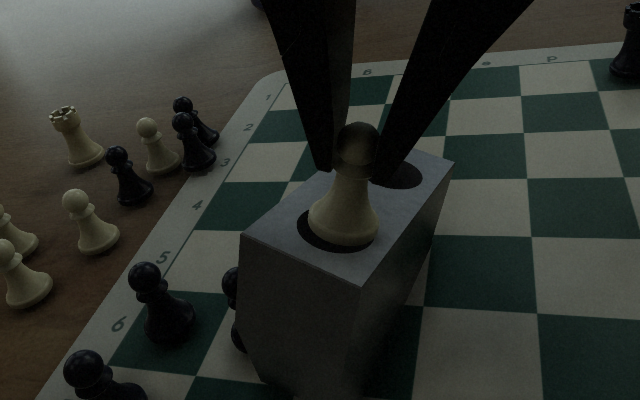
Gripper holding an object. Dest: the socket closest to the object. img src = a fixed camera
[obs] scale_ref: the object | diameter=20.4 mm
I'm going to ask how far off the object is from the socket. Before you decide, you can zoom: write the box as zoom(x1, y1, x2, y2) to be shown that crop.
zoom(250, 90, 450, 290)
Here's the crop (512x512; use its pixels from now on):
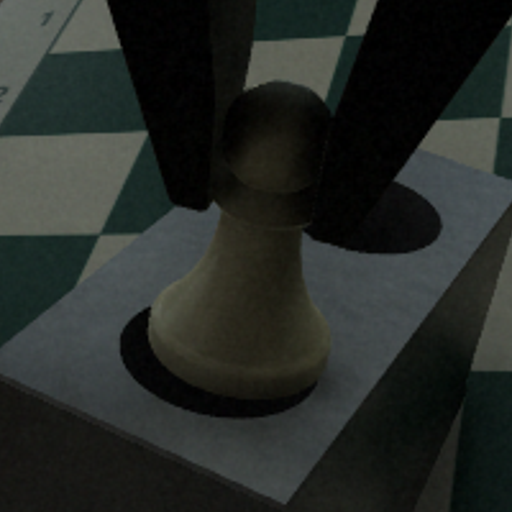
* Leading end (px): (236, 348)
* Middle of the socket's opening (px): (220, 354)
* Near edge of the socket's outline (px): (208, 415)
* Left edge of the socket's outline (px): (120, 335)
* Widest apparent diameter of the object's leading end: 182 px
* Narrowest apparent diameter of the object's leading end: 104 px
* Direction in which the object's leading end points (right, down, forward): [-0.13, 0.83, 0.54]
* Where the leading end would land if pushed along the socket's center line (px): (236, 348)
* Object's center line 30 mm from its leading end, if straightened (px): (282, 108)
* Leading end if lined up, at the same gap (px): (220, 353)
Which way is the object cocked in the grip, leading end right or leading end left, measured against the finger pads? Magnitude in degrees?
0°
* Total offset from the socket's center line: 2.4 mm
